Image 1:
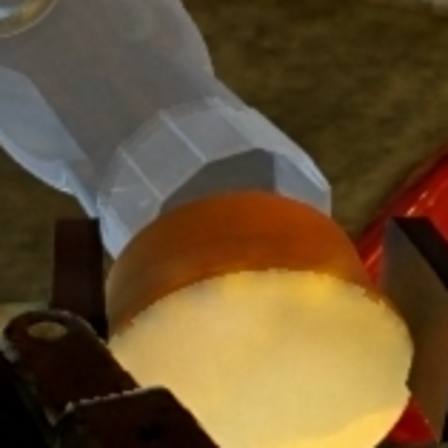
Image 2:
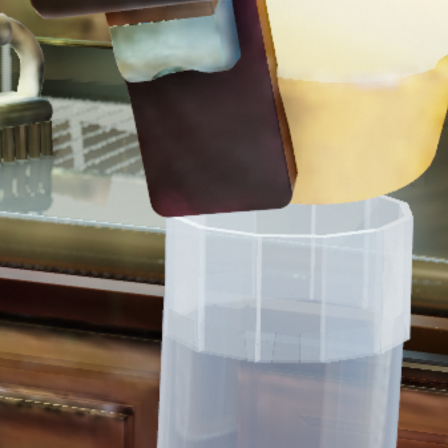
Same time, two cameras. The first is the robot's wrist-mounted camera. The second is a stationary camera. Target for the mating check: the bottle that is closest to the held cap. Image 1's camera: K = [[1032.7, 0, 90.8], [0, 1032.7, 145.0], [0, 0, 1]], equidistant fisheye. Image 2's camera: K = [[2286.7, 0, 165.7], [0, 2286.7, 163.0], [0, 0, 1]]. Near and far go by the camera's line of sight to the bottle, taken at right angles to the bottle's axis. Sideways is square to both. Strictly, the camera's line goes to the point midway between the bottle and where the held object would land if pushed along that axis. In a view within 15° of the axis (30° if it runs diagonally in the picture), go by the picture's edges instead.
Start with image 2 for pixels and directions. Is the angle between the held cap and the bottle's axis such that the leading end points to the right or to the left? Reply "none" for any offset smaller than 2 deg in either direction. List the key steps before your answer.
Leading end at (295, 132)
20 mm back along its center line: (306, 19)
If it were straight, that would be at (297, 7)
The difference has a component of 9.2 px to the right
At about 6.42 px/mm, that's 9.2 / 6.42 = 1.4 mm
Its back end leans asin(1.4 / 20) = 4° that way, so its leading end points to the left
Answer: left
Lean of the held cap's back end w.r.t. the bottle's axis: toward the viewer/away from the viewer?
toward
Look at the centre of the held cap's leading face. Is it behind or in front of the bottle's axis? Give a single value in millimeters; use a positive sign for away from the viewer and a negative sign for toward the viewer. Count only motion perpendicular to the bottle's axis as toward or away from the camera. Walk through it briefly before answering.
Image 2: leading end at (295, 132), bottle at (286, 208)
Image 1: leading end at (234, 298), bottle at (238, 240)
Let g be the gap along the axis, d the offset away from image 2's camera, and s the offset to the right in image 2
s ≈ 1.2 mm
In image 2 it looks 12.2 mm out along the axis: 0.98 g + 0.22 d = 12.2
In image 1 it looks -7.1 mm across the axis (right is positive): 0.84 d - 0.54 s = -7.1
Solving: g = 14.2 mm, d = -7.7 mm
Answer: -7.7
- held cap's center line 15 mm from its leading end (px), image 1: (246, 359)
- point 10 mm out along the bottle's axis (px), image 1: (263, 268)
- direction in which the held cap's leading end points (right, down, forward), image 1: [-0.02, -0.53, 0.85]
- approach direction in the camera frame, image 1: [-0.33, -0.42, 0.85]
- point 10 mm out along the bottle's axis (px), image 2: (287, 148)
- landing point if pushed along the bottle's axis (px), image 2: (293, 219)
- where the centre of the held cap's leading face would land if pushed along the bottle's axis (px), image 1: (200, 256)
